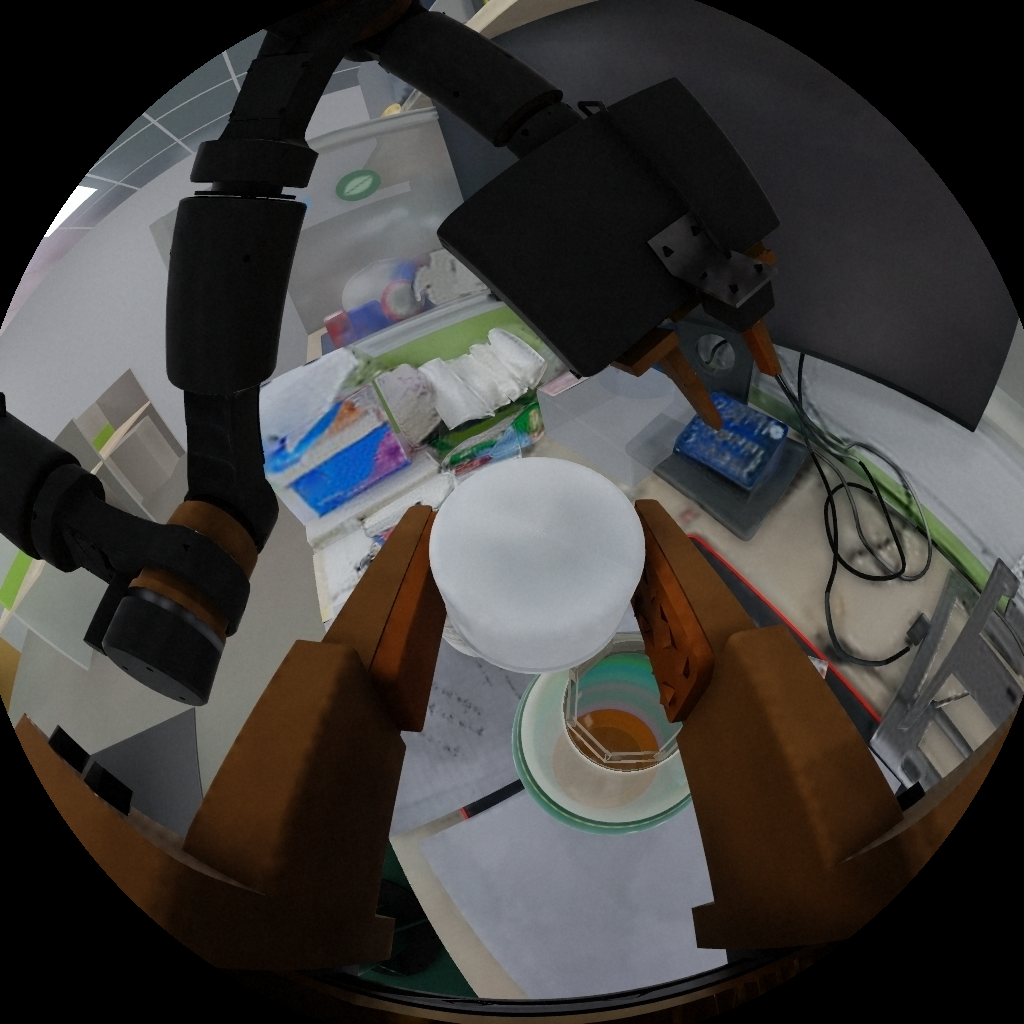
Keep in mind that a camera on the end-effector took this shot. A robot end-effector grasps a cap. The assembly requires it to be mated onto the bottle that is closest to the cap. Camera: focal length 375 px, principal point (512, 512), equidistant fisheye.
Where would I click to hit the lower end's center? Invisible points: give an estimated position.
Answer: (536, 585)
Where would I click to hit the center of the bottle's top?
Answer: (635, 692)
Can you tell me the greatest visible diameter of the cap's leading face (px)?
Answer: 182 px
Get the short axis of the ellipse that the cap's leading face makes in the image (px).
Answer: 162 px
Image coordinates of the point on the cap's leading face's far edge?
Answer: (536, 512)
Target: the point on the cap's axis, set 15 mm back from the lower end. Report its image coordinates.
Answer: (537, 534)
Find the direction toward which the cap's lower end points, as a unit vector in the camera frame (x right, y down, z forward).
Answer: [0.05, 0.61, 0.79]
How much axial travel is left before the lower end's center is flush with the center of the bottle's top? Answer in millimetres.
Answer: Hard to tell when looking along the axis: probably 7 to 18 mm. A side view would help.
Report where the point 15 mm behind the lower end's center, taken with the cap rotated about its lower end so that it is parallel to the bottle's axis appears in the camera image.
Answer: (520, 528)
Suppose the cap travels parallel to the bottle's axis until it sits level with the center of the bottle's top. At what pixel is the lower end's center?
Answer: (545, 615)
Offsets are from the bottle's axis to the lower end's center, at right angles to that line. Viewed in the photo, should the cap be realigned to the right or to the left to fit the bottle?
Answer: Right
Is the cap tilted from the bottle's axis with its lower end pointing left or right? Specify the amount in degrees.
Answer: Left, 8.6°
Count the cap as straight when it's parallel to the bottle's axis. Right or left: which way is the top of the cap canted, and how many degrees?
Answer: Right, 8.6 degrees
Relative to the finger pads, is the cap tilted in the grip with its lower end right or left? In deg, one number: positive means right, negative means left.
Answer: 0.4
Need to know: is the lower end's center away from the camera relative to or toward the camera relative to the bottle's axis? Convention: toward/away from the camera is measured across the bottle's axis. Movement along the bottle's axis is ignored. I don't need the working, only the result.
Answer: Away
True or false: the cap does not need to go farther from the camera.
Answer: True
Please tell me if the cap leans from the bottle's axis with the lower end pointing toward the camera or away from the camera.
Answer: Away
